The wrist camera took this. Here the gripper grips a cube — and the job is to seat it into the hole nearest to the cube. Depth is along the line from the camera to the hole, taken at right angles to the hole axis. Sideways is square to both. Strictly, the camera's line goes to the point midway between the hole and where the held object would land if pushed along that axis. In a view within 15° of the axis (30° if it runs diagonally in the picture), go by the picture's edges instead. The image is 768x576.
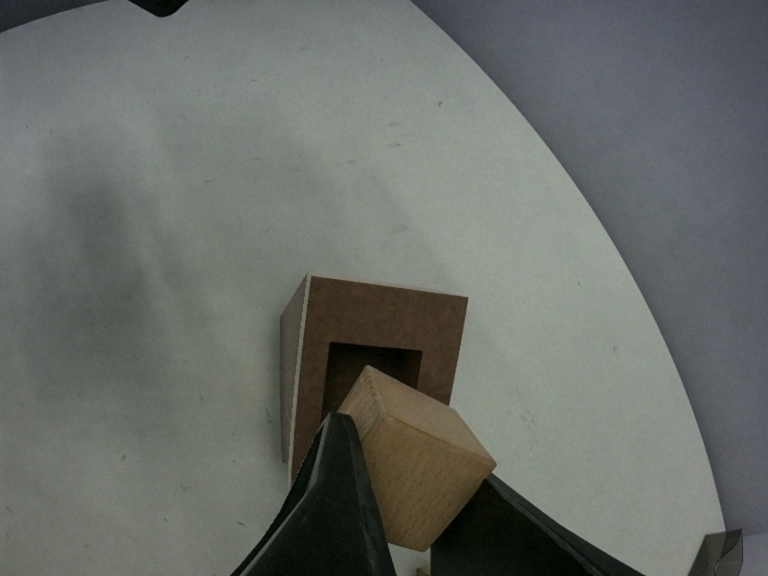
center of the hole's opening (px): [371, 391]
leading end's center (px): [385, 430]
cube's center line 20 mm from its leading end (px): [398, 469]
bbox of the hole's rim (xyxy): [319, 341, 423, 433]
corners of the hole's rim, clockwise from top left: [329, 341], [423, 350], [408, 433], [319, 430]
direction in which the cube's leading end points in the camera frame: [-0.15, -0.12, 0.98]
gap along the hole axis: 23 mm
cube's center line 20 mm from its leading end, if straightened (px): [405, 466]
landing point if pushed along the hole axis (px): [369, 401]
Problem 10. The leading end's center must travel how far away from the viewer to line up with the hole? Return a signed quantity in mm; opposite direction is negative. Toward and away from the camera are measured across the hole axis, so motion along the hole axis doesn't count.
-3
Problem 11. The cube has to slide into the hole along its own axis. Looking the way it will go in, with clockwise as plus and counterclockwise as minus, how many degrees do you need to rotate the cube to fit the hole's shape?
-23°
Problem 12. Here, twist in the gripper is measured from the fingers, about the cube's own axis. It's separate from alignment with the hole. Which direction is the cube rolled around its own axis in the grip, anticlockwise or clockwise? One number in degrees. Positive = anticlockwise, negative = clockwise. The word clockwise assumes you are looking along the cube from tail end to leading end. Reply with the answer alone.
-8
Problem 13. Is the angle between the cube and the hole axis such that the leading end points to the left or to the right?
right
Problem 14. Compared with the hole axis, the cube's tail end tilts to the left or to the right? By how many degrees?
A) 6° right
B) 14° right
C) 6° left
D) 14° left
C
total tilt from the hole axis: 6°
